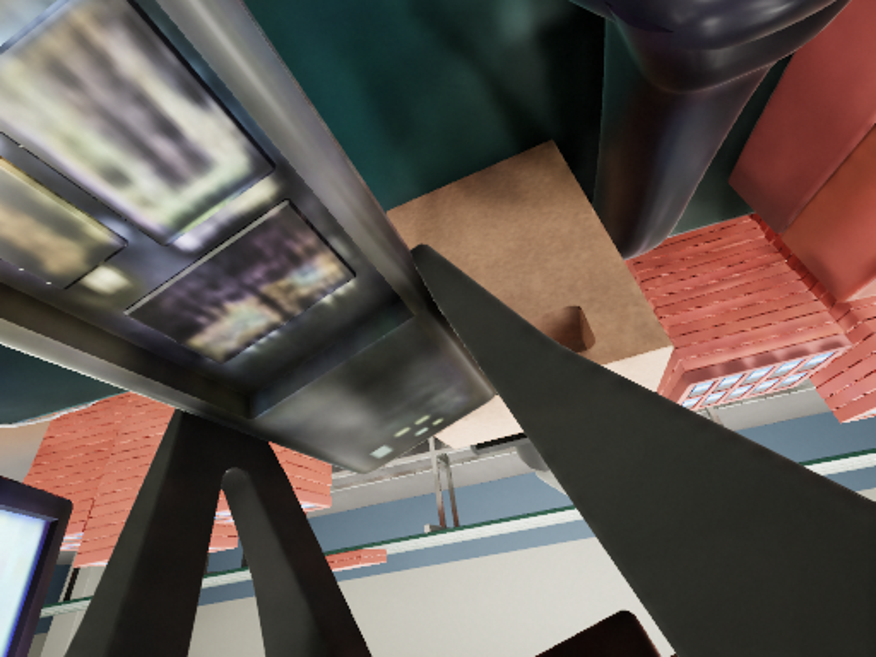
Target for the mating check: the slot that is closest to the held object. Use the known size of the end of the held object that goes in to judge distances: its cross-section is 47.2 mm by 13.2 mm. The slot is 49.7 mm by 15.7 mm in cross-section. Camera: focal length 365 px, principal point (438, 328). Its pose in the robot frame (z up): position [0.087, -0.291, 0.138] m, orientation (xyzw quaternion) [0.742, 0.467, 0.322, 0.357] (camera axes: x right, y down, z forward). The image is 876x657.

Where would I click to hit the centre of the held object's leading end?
(426, 420)

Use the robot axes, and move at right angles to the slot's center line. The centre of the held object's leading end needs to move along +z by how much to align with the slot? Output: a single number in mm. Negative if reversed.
-16.4

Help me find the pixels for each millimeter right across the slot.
3.3

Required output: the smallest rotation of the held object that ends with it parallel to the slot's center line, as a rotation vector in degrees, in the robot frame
[0, 4, -2]

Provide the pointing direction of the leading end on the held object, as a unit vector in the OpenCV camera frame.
[0.39, 0.51, 0.76]

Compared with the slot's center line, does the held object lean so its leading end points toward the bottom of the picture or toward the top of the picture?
Down

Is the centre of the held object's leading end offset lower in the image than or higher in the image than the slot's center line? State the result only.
Lower

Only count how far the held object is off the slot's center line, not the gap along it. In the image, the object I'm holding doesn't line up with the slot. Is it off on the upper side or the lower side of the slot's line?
lower

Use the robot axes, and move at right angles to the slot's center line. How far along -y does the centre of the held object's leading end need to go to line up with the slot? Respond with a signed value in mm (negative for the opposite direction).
-27.6

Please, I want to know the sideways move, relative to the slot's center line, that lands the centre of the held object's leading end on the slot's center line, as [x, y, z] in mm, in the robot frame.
[0.0, 27.6, -16.4]

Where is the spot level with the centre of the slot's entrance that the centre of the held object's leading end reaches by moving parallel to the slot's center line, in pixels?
(431, 423)

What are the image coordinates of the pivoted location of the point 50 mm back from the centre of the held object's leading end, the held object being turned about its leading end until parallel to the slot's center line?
(320, 348)

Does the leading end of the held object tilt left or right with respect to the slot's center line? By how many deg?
Right, 2°

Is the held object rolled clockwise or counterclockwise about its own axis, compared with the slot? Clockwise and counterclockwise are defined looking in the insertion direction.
Counterclockwise

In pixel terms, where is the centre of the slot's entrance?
(506, 349)

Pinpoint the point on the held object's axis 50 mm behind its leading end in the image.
(313, 334)
